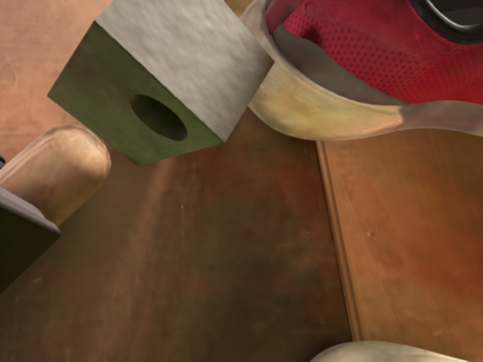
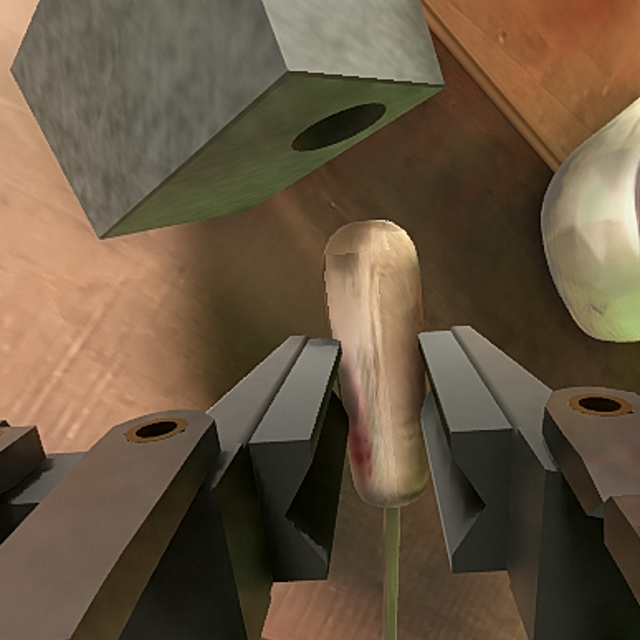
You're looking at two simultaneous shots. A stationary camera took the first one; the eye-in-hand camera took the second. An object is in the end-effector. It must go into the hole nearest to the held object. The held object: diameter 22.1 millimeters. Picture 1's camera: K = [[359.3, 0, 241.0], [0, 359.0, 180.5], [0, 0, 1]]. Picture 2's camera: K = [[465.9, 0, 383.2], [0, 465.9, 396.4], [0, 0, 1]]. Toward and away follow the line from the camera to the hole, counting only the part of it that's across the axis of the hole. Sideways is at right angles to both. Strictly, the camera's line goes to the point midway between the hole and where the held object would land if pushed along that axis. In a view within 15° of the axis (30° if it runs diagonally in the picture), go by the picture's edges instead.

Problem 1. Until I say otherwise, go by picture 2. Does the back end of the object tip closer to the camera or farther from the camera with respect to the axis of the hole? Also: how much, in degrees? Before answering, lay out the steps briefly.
If it were straight, the object would be seen about 86° from end-on
It's seen about 88° from end-on
Its back end leans 88 - 86 = 2° farther from the camera, so its leading end points closer to the camera
Answer: 2 degrees farther
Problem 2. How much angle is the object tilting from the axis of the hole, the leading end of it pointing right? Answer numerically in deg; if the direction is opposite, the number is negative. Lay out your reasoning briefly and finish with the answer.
Leading end at [365, 221]
50 mm back along its center line: [386, 430]
If it were straight, that would be at [438, 422]
The difference has a component of 52.0 px left
At about 3.96 px/mm, that's 52.0 / 3.96 = 13.1 mm
Its back end leans asin(13.1 / 50) = 15° that way, so its leading end points right
Answer: +15
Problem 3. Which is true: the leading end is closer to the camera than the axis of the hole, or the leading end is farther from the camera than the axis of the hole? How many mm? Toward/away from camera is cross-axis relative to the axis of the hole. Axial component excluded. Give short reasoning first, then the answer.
Picture 2: leading end at [365, 221], hole at [338, 128]
Picture 1: leading end at [97, 138], hole at [158, 118]
Let g be the gap along the axis, d the offset away from picture 2's camera, and s the offset to the right in picture 2
s ≈ -1.3 mm
In picture 2 it looks 18.3 mm out along the axis: 0.97 g + 0.24 d = 18.3
In picture 1 it looks -11.2 mm across the axis (right is positive): 0.67 d + 0.74 s = -11.2
Solving: g = 22.6 mm, d = -15.3 mm
Answer: 15.3 mm closer
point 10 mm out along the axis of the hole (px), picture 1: [143, 139]
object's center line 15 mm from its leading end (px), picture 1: [59, 172]
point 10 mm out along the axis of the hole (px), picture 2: [354, 172]
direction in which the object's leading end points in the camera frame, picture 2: [-0.09, -0.94, -0.33]
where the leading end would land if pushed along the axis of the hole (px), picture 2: [326, 112]
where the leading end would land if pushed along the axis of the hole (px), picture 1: [138, 87]
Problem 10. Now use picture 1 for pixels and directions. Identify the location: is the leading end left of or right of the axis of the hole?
left
